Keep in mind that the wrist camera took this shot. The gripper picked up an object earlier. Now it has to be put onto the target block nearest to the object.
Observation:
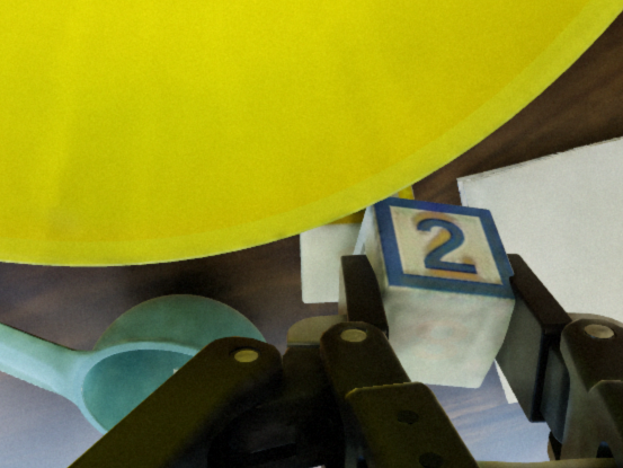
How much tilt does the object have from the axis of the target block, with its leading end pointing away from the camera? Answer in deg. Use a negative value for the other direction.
+3
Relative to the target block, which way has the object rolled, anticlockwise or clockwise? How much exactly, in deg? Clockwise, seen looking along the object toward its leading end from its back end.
Clockwise, 11 deg
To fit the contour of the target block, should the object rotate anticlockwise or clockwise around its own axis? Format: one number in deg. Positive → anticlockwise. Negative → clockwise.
+11
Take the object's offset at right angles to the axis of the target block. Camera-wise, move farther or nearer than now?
Farther
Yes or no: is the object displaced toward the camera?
Yes
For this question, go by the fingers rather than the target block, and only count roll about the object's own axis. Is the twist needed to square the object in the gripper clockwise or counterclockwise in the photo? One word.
counterclockwise
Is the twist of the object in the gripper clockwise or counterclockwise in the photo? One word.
clockwise
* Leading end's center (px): [414, 246]
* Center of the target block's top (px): [358, 265]
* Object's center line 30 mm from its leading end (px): [434, 340]
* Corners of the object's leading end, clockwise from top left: [369, 192], [492, 206], [453, 294], [343, 283]
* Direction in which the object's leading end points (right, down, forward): [-0.03, -0.65, 0.76]
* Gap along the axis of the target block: 2 mm
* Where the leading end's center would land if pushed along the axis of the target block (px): [413, 240]
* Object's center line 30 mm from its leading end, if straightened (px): [435, 344]
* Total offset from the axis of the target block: 16 mm
